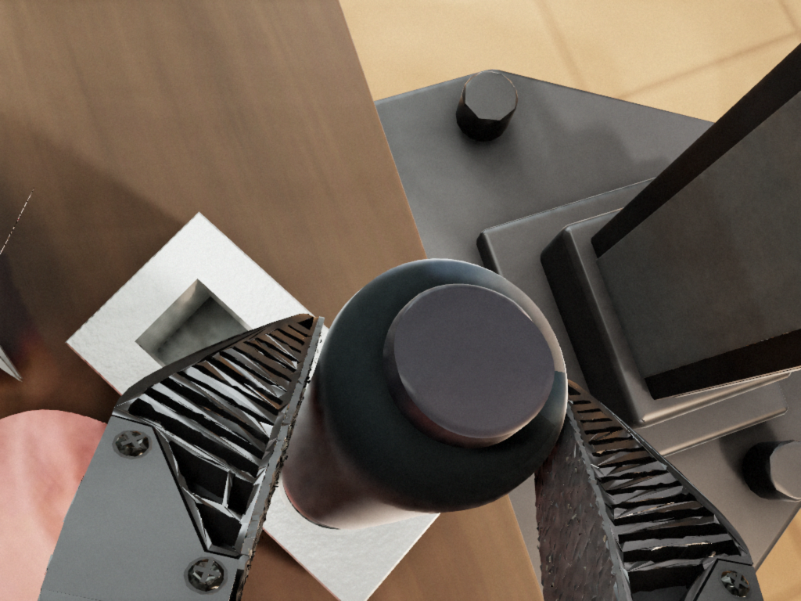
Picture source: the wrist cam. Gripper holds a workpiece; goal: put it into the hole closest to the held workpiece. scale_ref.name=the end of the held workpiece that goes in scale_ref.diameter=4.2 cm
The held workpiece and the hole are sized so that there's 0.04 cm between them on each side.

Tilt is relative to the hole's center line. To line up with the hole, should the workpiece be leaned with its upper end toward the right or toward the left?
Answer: Its upper end should be leaned toward the left.
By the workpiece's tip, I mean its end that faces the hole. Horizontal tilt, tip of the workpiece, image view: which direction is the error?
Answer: Left
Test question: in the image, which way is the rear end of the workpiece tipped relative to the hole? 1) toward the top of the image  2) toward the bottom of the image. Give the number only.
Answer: 1
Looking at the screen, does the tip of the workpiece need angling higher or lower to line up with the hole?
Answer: Higher
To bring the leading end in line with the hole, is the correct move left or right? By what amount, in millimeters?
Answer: Right, 0.3 mm
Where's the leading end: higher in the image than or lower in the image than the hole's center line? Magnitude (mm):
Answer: Higher, 0.2 mm
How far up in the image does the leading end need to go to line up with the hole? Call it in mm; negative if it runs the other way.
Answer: -0.2
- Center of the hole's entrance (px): (339, 469)
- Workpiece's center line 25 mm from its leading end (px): (353, 455)
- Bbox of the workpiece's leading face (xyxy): [280, 411, 394, 528]
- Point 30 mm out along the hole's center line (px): (339, 468)
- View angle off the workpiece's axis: 13 deg
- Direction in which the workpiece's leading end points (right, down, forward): [-0.25, 0.34, 0.91]
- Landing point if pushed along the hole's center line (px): (338, 468)
